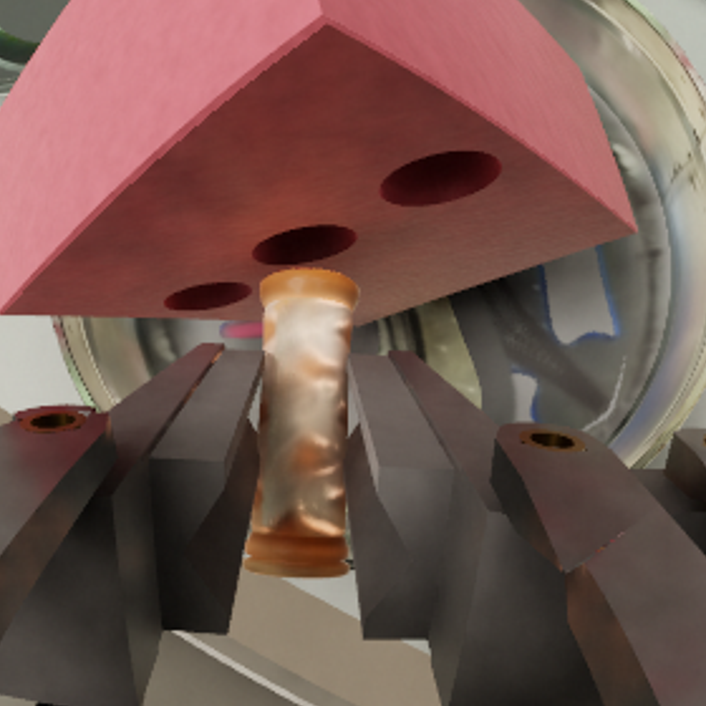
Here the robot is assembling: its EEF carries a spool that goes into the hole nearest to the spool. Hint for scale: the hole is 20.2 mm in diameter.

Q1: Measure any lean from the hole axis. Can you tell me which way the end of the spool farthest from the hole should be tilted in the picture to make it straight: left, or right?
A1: Right

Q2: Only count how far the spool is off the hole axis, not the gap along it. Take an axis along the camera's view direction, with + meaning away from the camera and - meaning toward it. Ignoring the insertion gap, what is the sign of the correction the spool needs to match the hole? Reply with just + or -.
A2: -

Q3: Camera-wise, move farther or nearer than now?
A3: Nearer

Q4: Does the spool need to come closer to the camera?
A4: Yes.

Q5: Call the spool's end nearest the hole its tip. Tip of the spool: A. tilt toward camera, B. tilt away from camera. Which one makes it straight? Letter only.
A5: A

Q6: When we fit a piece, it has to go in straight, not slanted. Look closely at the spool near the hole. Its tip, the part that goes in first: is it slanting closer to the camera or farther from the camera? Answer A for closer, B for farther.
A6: B

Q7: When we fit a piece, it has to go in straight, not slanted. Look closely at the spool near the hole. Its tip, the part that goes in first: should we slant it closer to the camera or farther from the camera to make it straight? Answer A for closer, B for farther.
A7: A
